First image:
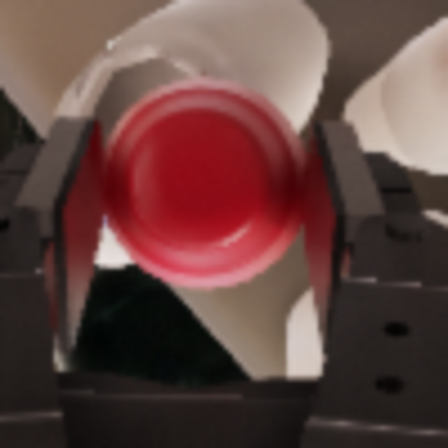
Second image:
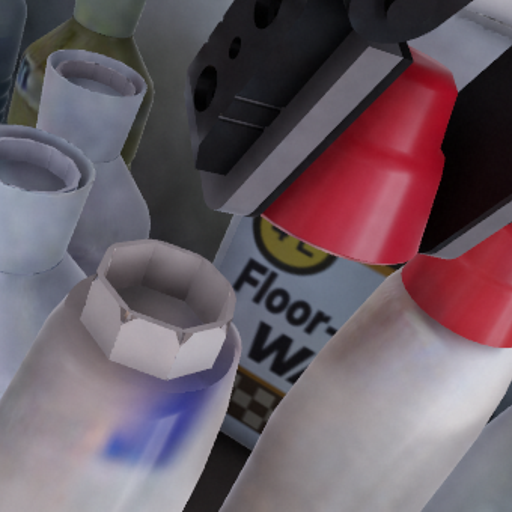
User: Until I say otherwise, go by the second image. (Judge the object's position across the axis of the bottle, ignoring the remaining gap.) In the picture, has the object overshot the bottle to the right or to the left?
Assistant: It has overshot to the right.
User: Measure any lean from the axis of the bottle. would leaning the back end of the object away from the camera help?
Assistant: no
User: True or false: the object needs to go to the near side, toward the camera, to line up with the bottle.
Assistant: False
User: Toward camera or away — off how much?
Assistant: 2 mm toward the camera.
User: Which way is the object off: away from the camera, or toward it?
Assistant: toward
